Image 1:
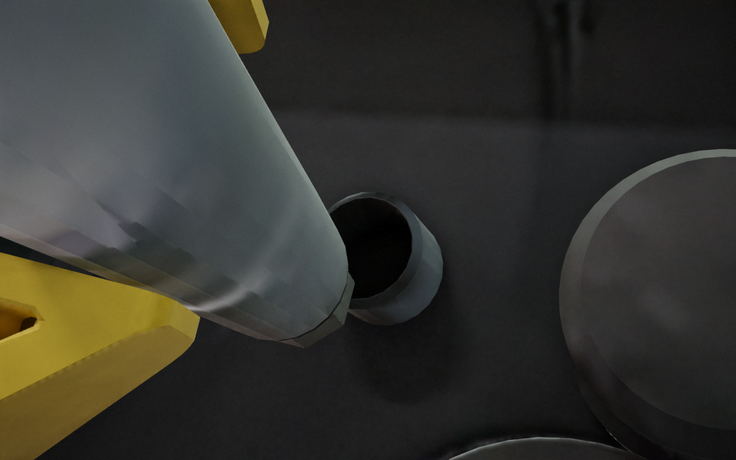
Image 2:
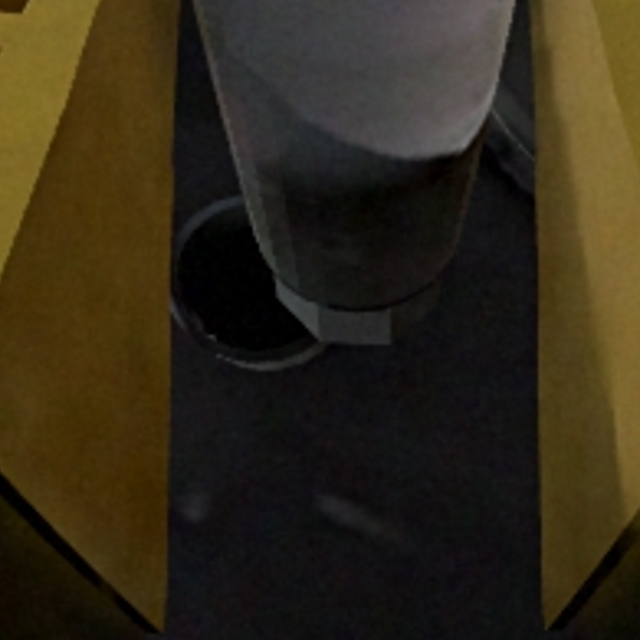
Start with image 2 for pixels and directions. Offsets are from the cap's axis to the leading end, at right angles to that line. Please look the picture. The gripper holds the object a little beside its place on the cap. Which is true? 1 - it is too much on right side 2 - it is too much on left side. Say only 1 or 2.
1
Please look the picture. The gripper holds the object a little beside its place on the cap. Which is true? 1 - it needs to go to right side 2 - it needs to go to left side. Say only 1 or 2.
2
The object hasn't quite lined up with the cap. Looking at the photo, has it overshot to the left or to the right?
It has overshot to the right.
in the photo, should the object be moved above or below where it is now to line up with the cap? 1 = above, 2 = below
1
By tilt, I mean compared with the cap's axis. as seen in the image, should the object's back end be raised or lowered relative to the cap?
it should be lowered.
